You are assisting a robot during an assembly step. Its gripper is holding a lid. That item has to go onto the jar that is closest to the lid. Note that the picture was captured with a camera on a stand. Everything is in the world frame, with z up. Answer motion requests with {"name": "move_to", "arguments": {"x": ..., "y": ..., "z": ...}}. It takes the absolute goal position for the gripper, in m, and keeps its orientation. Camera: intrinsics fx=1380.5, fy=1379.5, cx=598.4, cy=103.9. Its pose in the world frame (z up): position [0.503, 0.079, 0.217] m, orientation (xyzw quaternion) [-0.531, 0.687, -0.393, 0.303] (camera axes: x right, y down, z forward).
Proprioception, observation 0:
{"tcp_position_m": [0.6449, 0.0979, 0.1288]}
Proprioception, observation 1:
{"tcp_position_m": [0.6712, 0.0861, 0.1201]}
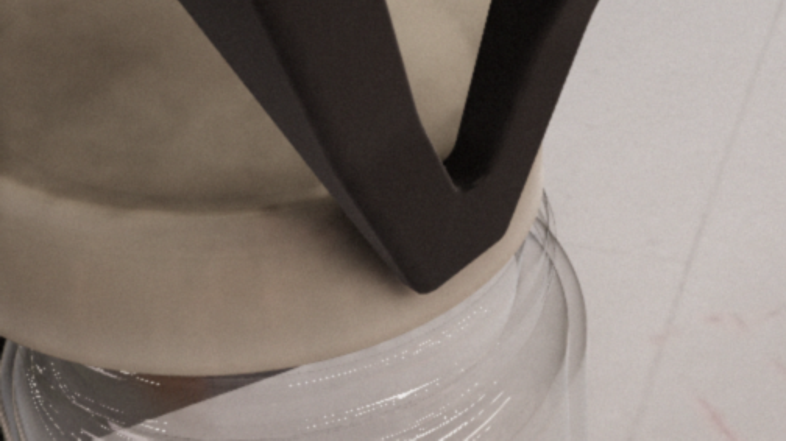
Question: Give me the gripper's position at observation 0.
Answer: [0.6449, 0.0979, 0.1288]
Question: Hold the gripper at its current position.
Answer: {"name": "move_to", "arguments": {"x": 0.6712, "y": 0.0861, "z": 0.1201}}
